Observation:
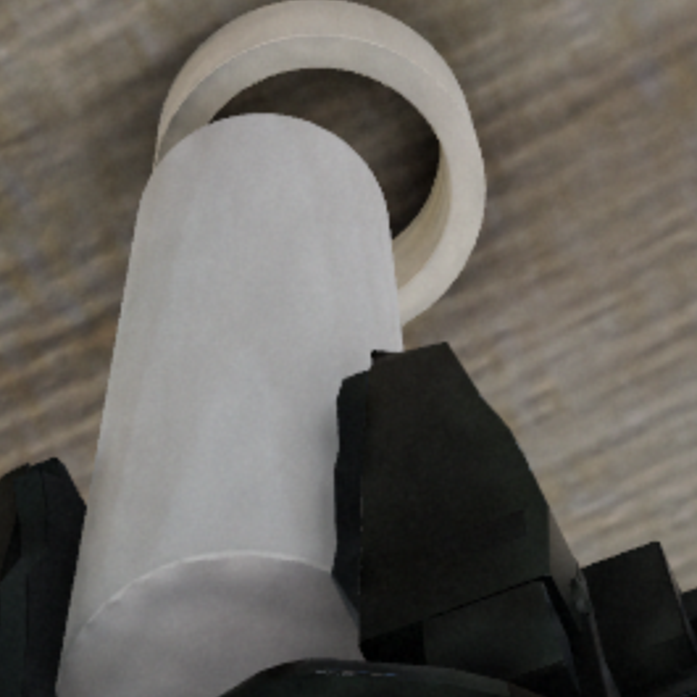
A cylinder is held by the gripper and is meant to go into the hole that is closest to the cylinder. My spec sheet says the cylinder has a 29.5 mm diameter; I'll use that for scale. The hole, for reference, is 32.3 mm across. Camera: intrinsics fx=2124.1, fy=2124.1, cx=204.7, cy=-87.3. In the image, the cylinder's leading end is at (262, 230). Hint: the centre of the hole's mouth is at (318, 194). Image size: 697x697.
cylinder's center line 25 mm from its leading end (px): (259, 326)
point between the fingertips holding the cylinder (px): (251, 521)
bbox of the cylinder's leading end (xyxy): [137, 112, 388, 344]
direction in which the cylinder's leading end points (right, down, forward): [0.04, -0.26, 0.96]
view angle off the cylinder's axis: 24°
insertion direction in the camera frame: [0.02, -0.24, 0.97]
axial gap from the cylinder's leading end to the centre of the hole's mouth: 12.5 mm
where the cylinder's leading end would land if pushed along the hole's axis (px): (262, 190)
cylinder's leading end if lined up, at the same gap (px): (321, 234)
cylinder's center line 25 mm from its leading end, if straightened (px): (263, 322)
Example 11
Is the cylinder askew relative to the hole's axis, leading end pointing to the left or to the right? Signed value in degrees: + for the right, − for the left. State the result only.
1
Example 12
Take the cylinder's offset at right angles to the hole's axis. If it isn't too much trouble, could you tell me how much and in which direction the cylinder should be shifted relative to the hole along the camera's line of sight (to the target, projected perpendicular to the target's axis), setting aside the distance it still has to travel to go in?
0.8 mm away from the camera
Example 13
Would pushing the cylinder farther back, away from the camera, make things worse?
No
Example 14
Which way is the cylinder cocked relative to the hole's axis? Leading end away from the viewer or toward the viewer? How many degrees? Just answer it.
toward, 1°
